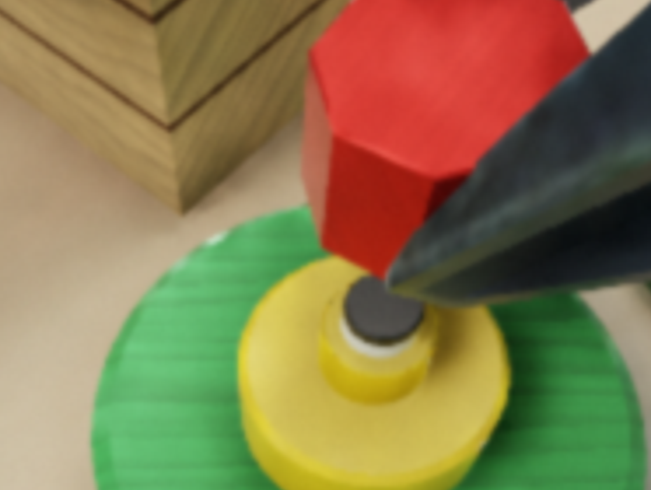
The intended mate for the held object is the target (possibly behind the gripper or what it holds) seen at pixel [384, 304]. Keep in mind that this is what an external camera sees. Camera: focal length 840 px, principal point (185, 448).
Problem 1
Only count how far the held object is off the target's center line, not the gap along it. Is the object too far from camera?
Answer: Yes

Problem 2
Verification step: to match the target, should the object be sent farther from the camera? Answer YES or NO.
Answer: NO

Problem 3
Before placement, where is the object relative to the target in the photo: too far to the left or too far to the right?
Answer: It's too far to the right.

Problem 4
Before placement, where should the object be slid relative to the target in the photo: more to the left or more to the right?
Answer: It should be slid more to the left.
